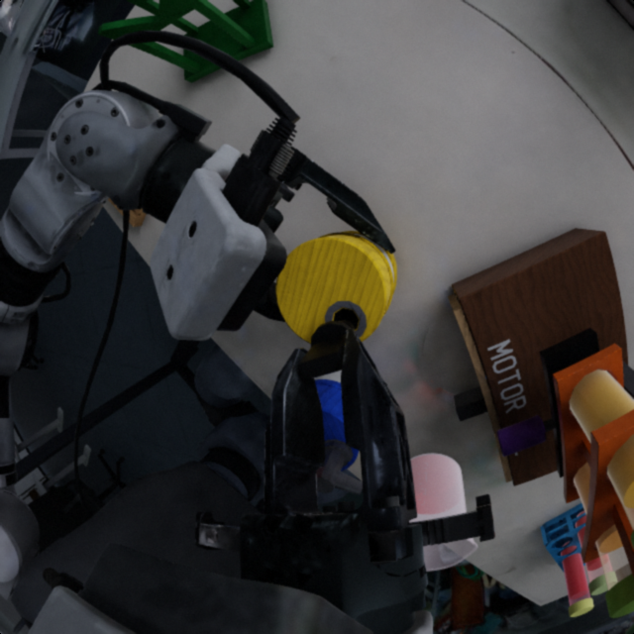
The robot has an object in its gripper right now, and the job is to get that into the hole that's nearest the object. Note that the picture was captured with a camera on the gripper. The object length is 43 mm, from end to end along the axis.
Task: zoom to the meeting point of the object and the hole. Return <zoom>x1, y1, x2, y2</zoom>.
<zoom>300, 290, 400, 390</zoom>
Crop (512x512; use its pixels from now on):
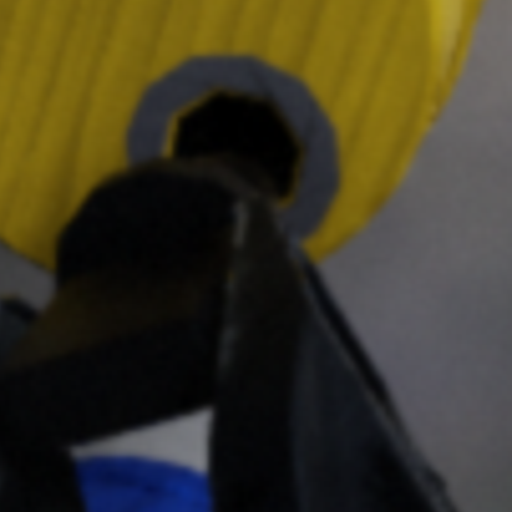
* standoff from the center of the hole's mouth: 1.3 mm
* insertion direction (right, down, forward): [0.31, -0.30, 0.90]
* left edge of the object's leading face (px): [181, 192]
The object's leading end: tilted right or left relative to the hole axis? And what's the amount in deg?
0°
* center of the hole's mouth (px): [231, 159]
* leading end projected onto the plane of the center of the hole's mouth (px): [233, 193]
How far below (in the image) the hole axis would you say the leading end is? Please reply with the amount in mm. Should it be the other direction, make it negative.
3.6
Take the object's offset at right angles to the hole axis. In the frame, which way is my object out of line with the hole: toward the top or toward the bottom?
bottom
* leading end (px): [230, 198]
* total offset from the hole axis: 3.6 mm
